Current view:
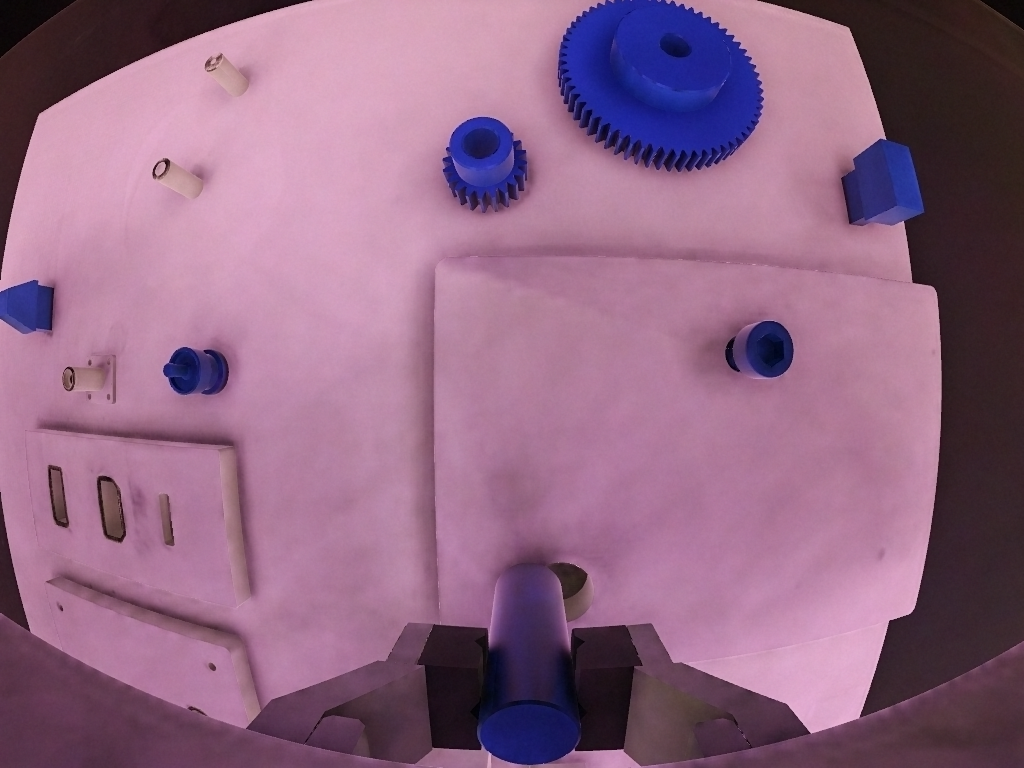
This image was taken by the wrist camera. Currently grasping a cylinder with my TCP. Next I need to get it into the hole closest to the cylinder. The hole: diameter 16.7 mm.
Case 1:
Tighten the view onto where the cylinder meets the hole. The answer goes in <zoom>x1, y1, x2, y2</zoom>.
<zoom>390, 438, 720, 768</zoom>
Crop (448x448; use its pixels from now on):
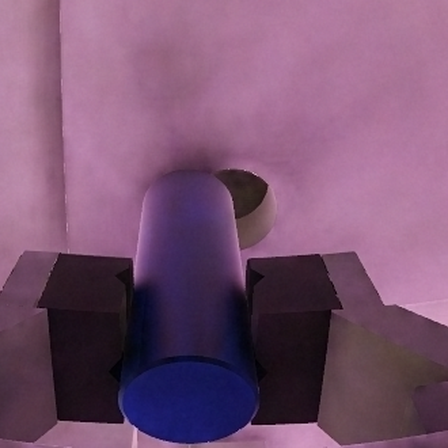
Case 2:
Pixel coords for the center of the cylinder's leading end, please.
(188, 207)
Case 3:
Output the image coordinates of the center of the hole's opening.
(230, 211)
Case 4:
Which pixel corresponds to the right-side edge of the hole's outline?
(277, 207)
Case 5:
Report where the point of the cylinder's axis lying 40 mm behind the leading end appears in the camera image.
(188, 355)
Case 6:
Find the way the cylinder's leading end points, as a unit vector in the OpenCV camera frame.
[0.03, -0.08, 1.00]
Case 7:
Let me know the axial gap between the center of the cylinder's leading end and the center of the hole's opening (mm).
1.4 mm
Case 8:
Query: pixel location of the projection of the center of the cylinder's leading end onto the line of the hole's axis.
(231, 214)
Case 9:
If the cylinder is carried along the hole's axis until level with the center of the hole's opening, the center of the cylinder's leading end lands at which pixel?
(188, 204)
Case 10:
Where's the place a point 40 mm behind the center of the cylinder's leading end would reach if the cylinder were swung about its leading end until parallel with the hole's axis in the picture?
(186, 336)
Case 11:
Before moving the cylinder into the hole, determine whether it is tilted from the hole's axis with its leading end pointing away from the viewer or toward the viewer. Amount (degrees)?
Toward, 5°
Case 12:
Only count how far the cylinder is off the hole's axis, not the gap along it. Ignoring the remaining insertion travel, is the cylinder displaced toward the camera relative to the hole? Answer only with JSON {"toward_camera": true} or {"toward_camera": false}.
{"toward_camera": true}
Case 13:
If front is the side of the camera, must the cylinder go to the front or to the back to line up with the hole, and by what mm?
To the back, 2.2 mm.
